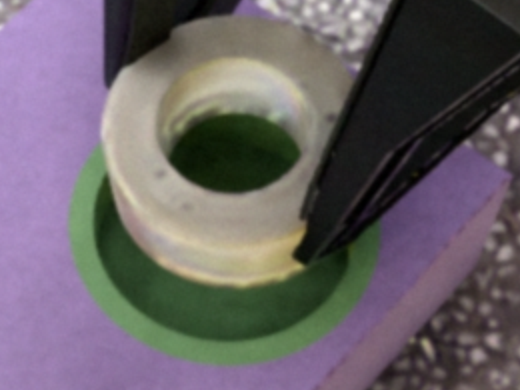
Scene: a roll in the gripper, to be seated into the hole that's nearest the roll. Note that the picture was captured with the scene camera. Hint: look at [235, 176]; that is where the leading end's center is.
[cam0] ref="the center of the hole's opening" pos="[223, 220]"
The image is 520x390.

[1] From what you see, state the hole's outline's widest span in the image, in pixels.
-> 262 px
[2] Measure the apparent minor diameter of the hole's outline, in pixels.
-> 230 px
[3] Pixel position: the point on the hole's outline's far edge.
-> [228, 109]
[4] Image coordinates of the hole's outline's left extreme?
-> [91, 215]
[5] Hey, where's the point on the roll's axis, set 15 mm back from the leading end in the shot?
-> [233, 132]
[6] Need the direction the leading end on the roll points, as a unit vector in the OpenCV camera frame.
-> [0.12, 0.40, 0.91]
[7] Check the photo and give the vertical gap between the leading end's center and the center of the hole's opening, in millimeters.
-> 3.1 mm
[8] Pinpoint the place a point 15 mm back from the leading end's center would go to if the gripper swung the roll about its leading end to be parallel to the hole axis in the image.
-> [238, 128]
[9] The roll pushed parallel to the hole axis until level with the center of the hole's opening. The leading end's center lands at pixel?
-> [235, 185]
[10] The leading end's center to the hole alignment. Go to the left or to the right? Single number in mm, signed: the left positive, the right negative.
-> 1.7
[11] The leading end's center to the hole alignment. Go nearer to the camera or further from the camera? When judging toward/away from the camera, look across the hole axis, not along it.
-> Nearer
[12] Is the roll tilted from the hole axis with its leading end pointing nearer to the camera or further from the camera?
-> Further
